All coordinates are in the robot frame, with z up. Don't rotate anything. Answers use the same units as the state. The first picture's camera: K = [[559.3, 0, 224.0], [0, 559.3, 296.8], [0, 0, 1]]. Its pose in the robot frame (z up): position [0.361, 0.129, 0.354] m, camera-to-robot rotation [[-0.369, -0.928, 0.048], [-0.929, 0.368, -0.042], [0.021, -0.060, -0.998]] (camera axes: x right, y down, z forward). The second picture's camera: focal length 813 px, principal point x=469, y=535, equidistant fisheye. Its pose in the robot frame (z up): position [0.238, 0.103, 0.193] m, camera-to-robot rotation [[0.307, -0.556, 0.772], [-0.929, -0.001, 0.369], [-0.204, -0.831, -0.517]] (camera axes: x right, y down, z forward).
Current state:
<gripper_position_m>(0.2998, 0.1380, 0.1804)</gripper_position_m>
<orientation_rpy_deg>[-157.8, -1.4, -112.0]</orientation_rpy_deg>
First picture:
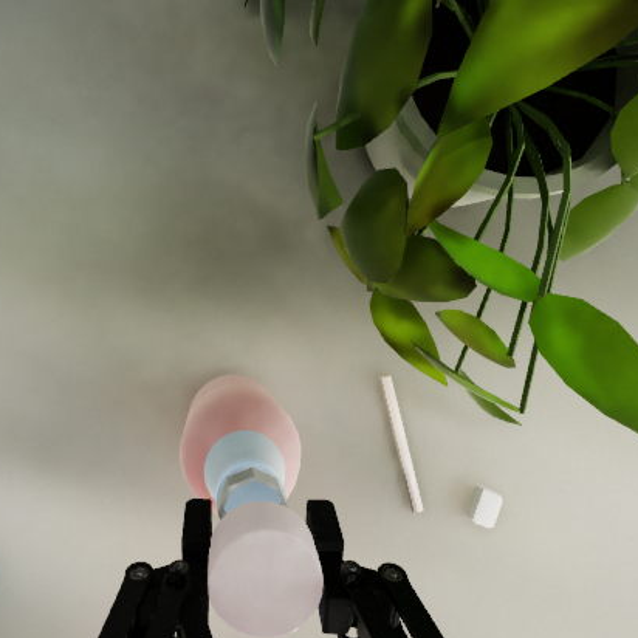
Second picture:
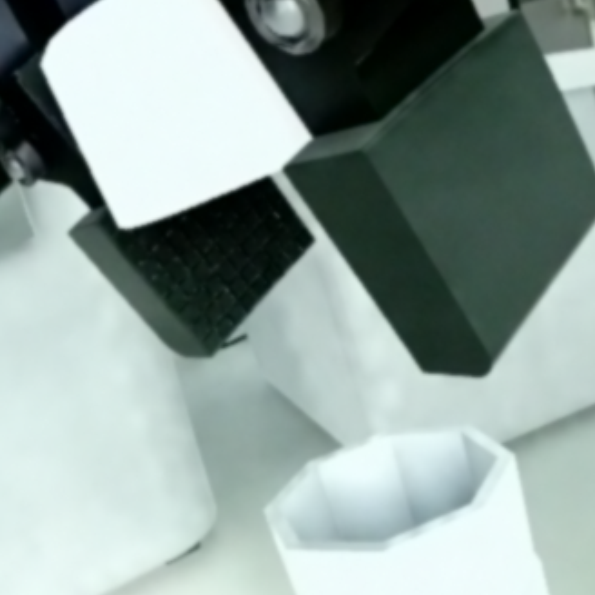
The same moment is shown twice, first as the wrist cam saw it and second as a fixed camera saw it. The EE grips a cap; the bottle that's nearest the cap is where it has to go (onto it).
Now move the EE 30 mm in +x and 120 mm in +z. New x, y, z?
(0.3298, 0.1380, 0.3004)
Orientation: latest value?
[-157.8, -1.4, -112.0]
